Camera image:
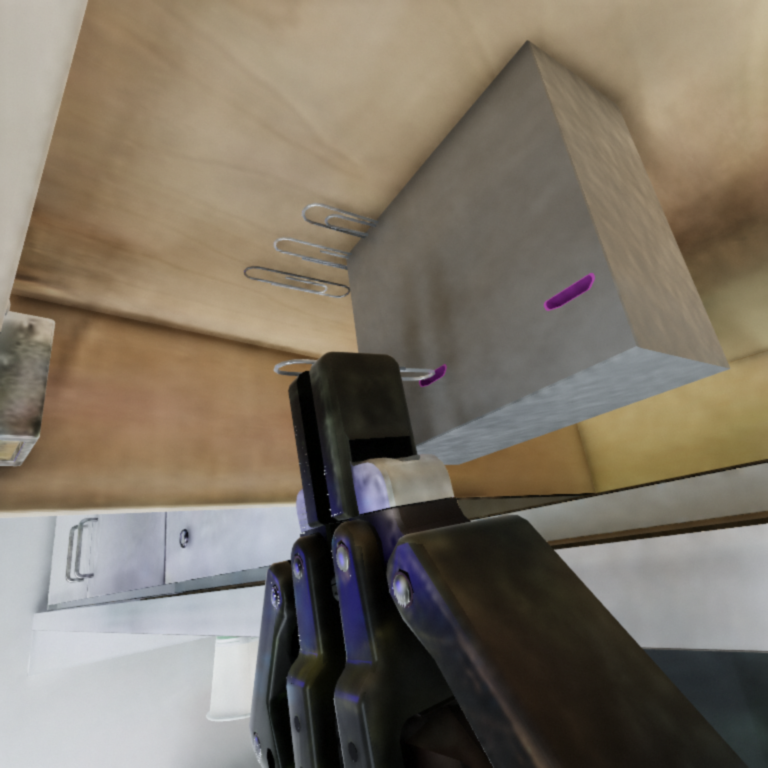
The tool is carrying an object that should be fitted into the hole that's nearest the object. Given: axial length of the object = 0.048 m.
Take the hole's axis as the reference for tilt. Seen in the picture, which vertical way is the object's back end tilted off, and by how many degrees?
Down, 3°
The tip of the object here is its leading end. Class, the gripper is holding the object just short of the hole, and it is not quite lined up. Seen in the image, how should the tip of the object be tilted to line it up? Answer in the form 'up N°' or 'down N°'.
down 3°
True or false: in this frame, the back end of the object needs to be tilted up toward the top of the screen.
True
